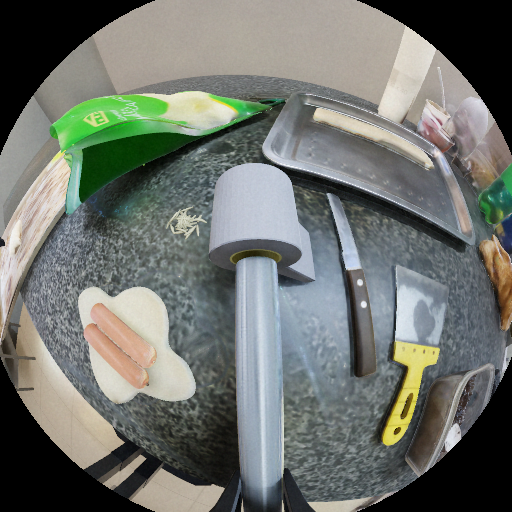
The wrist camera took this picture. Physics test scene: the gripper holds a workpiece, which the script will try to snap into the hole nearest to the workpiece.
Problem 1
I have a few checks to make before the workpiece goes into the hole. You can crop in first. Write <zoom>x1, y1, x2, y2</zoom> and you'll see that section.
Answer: <zoom>140, 170, 380, 410</zoom>
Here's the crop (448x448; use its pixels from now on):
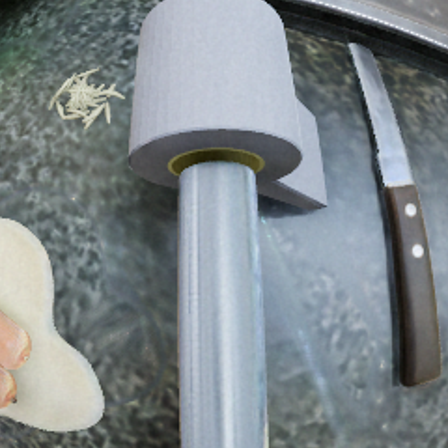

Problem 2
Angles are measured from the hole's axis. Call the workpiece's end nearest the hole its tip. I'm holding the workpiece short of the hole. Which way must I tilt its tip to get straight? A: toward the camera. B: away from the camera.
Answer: A

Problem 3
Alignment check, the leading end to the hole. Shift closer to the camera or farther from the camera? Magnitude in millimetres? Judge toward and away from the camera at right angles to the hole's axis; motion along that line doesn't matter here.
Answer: 3.5 mm farther

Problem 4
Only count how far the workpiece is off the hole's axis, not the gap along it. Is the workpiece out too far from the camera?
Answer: No
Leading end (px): (217, 177)
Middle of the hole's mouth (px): (216, 166)
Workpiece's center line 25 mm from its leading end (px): (219, 257)
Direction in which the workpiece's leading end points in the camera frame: [-0.02, -0.90, 0.44]

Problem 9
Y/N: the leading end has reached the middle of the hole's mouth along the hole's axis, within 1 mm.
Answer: No
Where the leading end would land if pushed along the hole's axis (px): (216, 162)
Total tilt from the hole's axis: 5 deg
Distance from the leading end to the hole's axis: 3.5 mm
